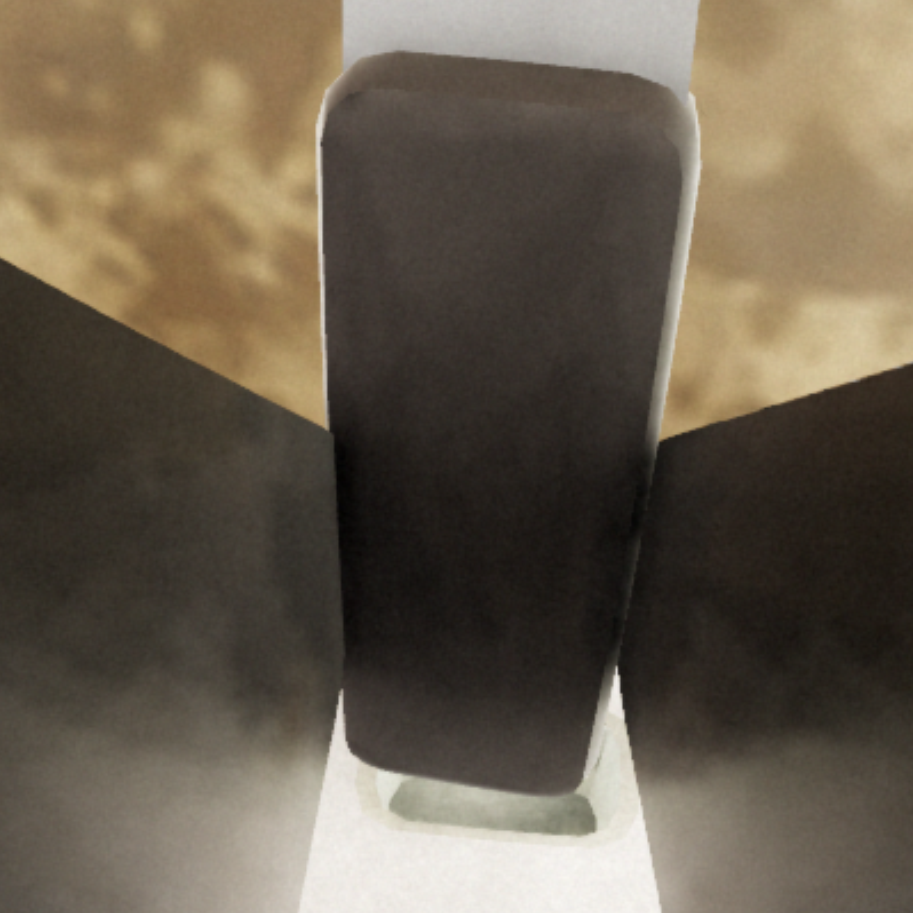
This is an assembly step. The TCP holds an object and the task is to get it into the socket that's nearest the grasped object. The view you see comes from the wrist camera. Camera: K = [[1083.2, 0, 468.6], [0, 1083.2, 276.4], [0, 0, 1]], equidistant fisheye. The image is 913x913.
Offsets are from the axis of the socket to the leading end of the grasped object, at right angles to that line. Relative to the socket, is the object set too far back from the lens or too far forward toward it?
Too far forward toward the lens, 1.9 mm.
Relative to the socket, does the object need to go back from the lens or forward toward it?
Back from the lens, 1.9 mm.
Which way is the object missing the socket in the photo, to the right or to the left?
It's missing it to the left.
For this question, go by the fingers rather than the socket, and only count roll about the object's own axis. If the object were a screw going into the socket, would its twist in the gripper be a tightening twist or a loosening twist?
It would be a tightening twist of 10 degrees.
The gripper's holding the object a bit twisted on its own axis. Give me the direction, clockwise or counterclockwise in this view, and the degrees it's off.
Clockwise, 10°
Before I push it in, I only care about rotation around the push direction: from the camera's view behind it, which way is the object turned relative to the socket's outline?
Clockwise
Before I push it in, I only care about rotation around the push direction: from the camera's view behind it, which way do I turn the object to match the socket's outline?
Counterclockwise
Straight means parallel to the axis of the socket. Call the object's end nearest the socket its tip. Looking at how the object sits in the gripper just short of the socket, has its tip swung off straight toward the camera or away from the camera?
Its tip has swung 10° toward the camera.
